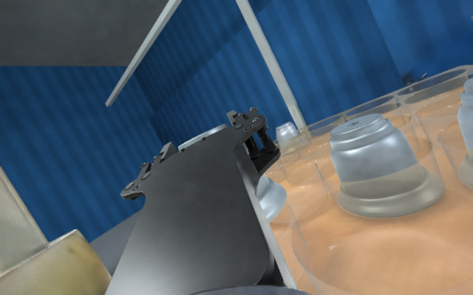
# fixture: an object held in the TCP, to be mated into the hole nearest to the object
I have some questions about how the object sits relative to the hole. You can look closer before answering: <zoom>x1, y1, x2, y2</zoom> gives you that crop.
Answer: <zoom>140, 25, 410, 295</zoom>
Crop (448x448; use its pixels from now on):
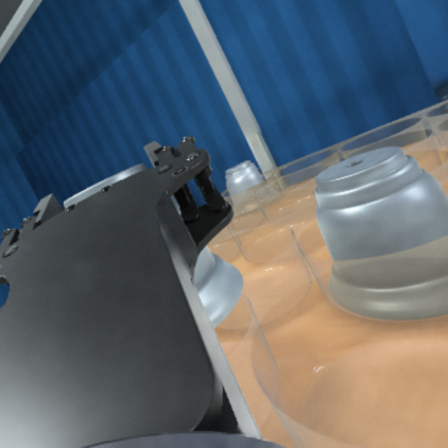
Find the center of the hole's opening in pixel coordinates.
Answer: [172, 333]
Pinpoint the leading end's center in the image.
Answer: [169, 310]
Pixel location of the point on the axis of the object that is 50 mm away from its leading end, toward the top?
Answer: [130, 233]
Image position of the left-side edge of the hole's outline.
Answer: [96, 378]
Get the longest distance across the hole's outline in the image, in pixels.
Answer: 176 px
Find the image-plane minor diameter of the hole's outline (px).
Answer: 83 px
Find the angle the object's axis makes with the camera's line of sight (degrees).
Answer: 67.4 degrees
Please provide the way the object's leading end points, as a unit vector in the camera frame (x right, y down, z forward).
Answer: [0.45, 0.89, 0.09]
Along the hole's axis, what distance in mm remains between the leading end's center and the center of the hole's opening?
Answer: 16.7 mm
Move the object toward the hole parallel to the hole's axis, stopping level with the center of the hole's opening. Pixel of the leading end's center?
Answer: [182, 334]
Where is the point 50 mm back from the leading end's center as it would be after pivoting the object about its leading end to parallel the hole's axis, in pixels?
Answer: [130, 233]
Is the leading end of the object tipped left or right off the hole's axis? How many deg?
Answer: Left, 0.1 degrees
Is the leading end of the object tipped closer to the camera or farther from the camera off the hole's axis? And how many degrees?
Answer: Farther, 0.4 degrees
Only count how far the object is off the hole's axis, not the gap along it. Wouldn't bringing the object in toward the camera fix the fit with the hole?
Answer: No
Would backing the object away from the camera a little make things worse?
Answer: No
